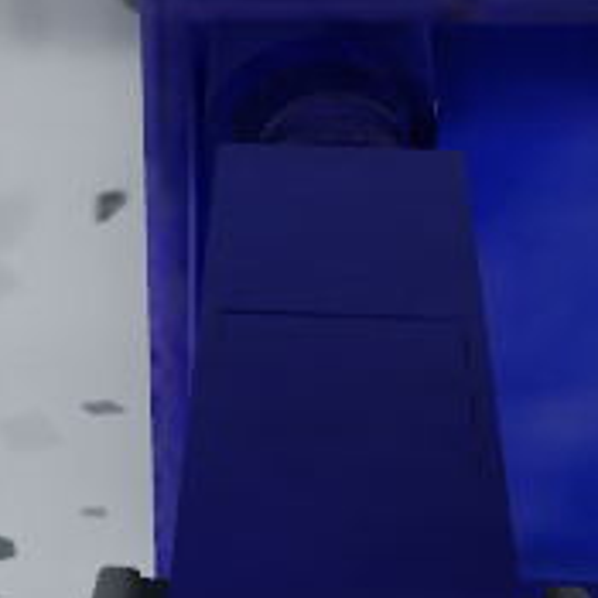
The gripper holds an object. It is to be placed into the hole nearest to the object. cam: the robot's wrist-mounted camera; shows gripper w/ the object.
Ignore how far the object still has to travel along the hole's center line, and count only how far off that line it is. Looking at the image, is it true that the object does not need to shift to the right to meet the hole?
Yes
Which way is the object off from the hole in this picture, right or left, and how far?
Right, 2 mm
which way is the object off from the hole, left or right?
right
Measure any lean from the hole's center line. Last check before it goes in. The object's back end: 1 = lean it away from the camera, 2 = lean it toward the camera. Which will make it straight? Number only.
1
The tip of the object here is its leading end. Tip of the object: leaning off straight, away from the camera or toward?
Away
